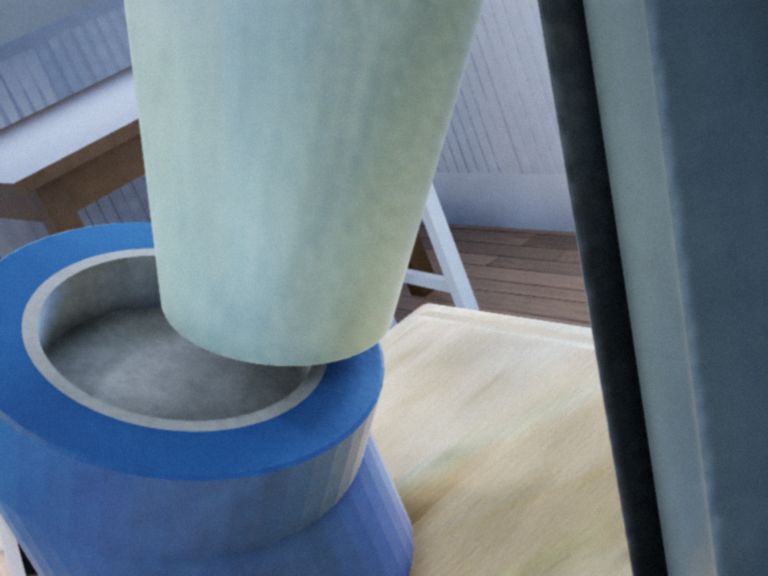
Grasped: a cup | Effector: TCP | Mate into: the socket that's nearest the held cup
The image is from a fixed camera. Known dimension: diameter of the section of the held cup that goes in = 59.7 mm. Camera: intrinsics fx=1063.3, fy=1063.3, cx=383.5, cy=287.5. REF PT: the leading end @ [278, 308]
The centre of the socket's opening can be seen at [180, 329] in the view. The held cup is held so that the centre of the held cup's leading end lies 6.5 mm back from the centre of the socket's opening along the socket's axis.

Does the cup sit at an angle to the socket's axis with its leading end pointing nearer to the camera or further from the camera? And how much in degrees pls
Nearer, 6 deg
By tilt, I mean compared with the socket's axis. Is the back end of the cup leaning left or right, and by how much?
Left, 6°
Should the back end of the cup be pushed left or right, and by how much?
Right, 6°
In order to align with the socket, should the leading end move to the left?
Yes
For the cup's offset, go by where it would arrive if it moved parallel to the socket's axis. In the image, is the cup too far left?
No
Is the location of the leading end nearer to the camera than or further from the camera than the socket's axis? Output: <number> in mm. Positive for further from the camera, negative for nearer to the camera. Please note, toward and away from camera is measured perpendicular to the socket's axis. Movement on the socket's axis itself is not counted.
+6
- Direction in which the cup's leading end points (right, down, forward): [-0.12, 0.89, 0.45]
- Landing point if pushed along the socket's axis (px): [273, 330]
